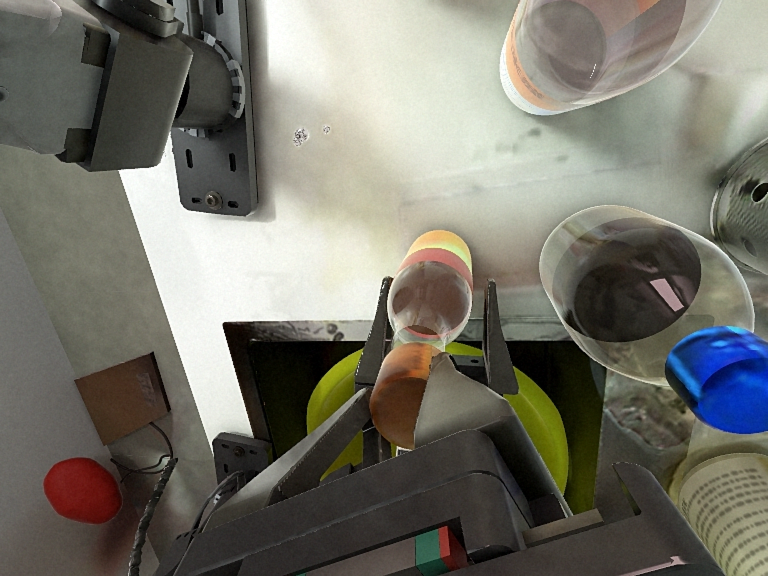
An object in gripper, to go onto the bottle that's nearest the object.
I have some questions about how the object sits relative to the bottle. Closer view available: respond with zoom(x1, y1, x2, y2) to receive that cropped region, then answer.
zoom(300, 280, 490, 470)
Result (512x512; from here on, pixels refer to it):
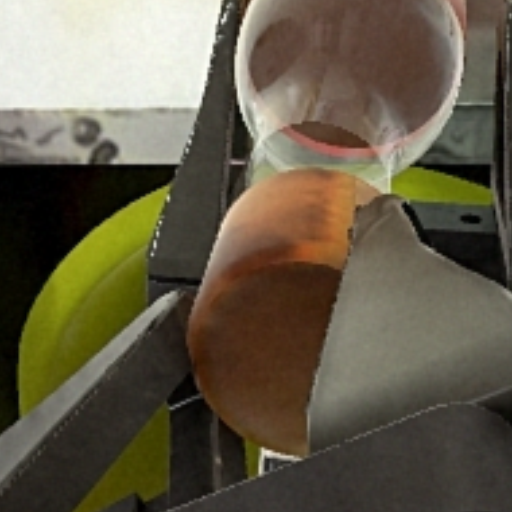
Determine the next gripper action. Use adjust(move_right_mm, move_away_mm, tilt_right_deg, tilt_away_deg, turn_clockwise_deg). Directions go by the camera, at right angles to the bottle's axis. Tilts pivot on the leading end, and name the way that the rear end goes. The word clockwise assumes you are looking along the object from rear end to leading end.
adjust(-2.4, 0.3, -2, 8, 0)
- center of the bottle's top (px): (316,187)
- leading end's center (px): (315,262)
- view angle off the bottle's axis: 31°
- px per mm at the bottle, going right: 5.6
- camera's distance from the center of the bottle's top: 18.6 cm
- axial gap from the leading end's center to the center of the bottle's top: 23.2 mm
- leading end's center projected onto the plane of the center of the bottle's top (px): (330,189)
